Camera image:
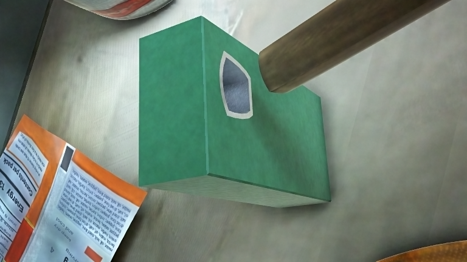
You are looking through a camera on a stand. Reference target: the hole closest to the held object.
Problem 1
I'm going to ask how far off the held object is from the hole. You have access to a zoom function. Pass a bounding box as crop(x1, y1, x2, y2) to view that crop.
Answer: crop(160, 0, 420, 260)
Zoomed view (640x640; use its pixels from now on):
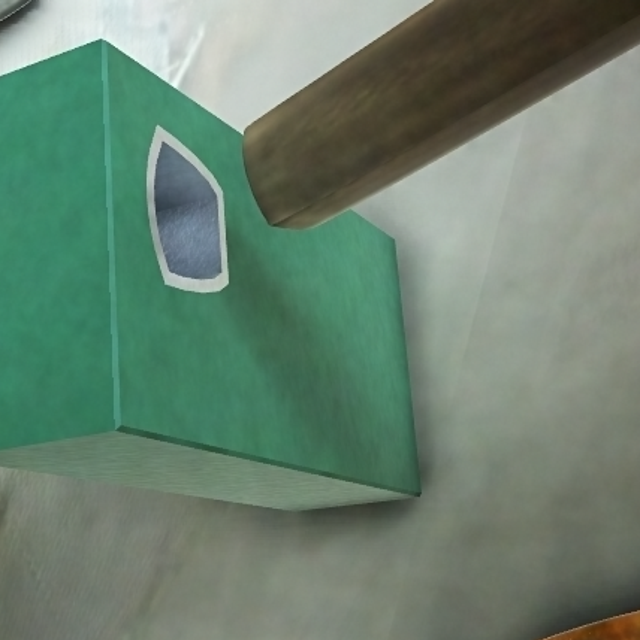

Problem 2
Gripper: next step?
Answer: Swing the held object's tail end 14 degrees toward the bottom of the picture and 6 degrees away from the viewer, pivoting on its leading end. Shift the held object 2.9 mm toward the viewer. Then slide it straight in.
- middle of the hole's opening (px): (188, 217)
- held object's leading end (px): (275, 186)
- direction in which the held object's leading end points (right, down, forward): [-0.71, 0.39, 0.59]
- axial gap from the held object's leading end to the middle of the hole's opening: 11.9 mm
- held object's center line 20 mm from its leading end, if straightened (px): (422, 146)
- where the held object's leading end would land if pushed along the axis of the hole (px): (196, 207)
